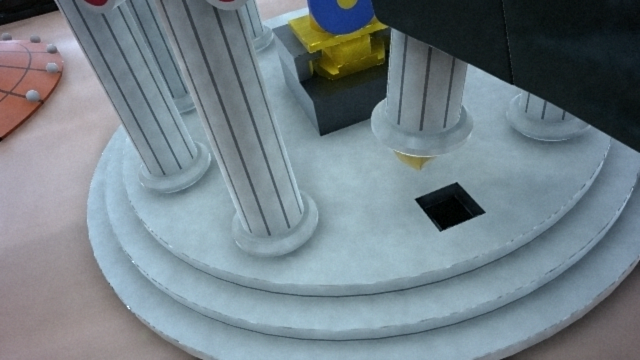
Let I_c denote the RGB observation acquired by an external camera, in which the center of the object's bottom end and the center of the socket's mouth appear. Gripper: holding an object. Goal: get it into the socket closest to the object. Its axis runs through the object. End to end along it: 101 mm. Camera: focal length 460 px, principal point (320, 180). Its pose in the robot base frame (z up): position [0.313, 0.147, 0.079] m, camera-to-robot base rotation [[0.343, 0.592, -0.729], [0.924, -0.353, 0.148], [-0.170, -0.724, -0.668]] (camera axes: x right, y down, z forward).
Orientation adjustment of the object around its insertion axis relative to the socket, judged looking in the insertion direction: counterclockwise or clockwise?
clockwise
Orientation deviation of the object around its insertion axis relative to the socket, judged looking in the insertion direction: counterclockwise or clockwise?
counterclockwise
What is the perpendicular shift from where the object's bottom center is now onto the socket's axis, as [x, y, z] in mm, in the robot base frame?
[8.1, 6.0, 0.0]
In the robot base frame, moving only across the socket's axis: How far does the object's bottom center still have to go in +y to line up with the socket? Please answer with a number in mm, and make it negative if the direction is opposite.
+6
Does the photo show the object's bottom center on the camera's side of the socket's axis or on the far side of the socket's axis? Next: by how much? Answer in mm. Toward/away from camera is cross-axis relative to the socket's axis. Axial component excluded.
Far side, 4 mm
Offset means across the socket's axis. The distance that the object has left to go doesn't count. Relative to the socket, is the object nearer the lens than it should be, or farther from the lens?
Farther
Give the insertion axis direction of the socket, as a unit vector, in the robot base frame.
[0.00, 0.00, -1.00]
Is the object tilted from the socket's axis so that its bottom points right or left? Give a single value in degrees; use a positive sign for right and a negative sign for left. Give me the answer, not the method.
-7
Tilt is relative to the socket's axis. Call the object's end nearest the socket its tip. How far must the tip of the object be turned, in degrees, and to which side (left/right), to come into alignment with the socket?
7 degrees, right
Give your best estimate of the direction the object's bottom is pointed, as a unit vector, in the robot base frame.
[-0.04, -0.11, -0.99]
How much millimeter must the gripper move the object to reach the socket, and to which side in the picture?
9 mm to the right
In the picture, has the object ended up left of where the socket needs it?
Yes
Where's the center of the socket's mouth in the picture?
(449, 205)
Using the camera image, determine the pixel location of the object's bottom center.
(416, 160)
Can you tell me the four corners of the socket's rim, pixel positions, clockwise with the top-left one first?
(416, 199), (456, 182), (484, 212), (440, 230)
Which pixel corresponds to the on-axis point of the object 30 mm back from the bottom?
(427, 68)
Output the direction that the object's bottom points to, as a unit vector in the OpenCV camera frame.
[0.05, 0.73, 0.68]
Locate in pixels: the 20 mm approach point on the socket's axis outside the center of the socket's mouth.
(450, 155)
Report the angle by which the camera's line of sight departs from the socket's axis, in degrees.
43°
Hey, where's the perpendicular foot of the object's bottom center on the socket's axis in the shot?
(449, 169)
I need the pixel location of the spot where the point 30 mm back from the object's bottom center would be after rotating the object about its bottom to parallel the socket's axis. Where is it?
(413, 69)
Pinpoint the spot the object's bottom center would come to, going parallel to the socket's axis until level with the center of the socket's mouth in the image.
(418, 196)
